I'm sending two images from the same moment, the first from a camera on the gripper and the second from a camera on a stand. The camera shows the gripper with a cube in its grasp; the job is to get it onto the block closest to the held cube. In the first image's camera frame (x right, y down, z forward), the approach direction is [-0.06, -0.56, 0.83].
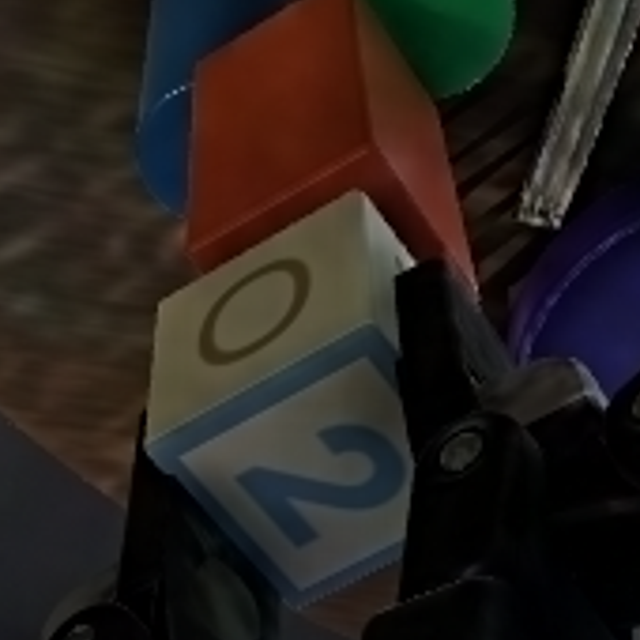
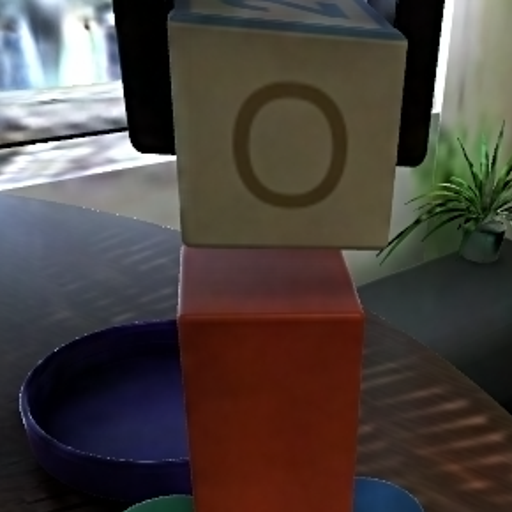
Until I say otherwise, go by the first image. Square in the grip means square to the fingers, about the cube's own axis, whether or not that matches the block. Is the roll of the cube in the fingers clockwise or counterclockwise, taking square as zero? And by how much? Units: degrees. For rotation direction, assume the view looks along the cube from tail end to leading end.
counterclockwise, 1°
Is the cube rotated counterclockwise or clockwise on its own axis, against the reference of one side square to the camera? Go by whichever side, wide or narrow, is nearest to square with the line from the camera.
counterclockwise
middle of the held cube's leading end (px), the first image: (321, 326)
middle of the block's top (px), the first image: (334, 278)
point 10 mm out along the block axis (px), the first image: (338, 319)
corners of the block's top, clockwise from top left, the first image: (179, 251), (372, 140), (484, 304), (301, 402)
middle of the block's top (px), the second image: (268, 275)
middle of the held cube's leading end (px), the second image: (279, 214)
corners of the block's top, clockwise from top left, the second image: (180, 240), (341, 241), (367, 314), (175, 317)
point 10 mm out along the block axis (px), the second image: (267, 219)
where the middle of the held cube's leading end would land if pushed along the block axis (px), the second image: (280, 277)
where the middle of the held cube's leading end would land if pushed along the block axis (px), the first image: (318, 279)
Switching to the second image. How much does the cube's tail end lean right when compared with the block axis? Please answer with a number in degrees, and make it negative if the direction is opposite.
1
